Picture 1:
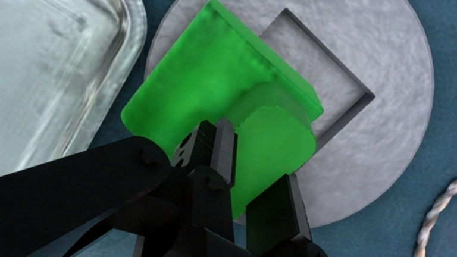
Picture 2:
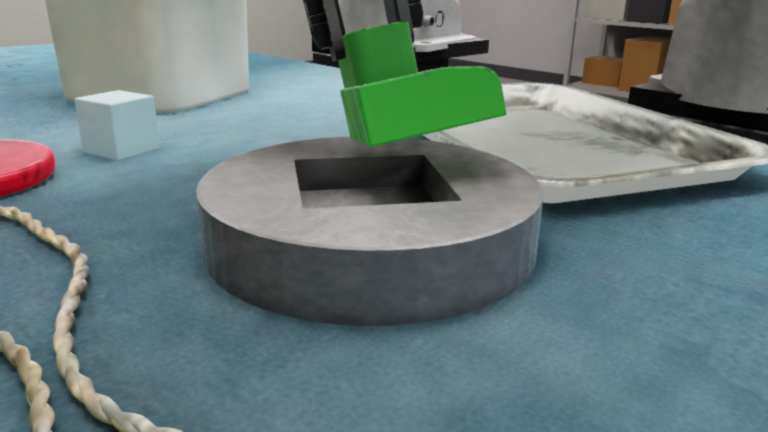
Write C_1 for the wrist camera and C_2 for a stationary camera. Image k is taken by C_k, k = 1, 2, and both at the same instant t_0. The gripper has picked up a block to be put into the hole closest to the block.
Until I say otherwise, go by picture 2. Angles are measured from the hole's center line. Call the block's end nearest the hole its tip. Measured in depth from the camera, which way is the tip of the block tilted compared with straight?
Toward the camera

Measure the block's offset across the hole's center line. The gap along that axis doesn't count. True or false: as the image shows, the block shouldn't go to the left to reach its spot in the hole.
False

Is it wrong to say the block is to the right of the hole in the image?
No

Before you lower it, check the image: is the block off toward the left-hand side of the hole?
No

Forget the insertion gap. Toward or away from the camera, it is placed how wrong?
Too far away from the camera

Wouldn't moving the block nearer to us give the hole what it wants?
Yes

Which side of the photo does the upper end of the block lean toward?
The left.

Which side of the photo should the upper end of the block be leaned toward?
The right.
